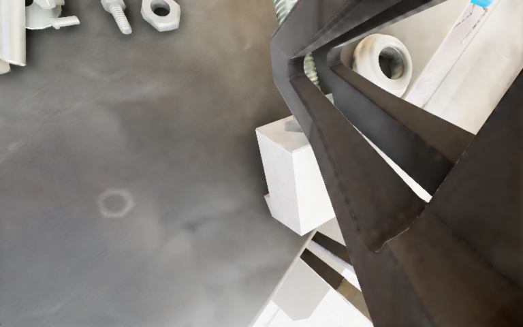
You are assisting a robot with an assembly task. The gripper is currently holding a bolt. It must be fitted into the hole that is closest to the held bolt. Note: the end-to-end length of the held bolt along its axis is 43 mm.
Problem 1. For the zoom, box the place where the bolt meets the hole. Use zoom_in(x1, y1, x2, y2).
zoom_in(200, 0, 440, 240)
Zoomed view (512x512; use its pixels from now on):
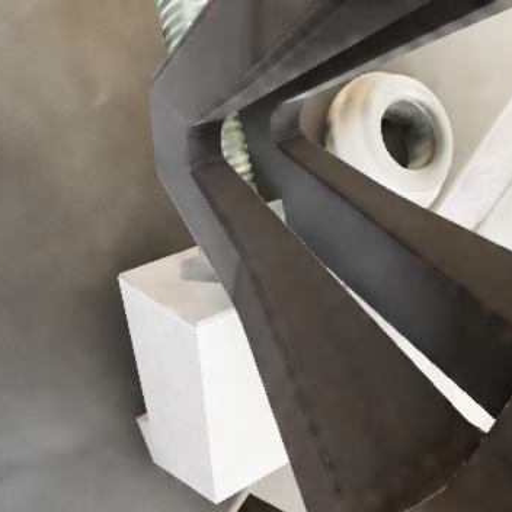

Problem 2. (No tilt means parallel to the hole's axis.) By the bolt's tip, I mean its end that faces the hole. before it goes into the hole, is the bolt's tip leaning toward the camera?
yes

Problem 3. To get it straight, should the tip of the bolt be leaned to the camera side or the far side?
Lean it 13.2° to the far side.

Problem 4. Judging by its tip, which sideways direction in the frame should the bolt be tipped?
Left

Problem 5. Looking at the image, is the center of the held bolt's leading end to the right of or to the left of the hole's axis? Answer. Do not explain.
Right

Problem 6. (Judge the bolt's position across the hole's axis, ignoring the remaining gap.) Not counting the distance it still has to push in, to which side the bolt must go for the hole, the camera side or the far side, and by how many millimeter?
To the far side, 1.7 mm.

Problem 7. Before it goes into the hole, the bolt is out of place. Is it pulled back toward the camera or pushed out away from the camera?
Pulled back
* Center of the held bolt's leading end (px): (242, 250)
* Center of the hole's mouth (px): (220, 264)
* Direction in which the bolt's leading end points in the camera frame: [0.30, 0.91, 0.27]
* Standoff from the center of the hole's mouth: 2.8 mm
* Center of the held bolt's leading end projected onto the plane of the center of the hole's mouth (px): (242, 266)
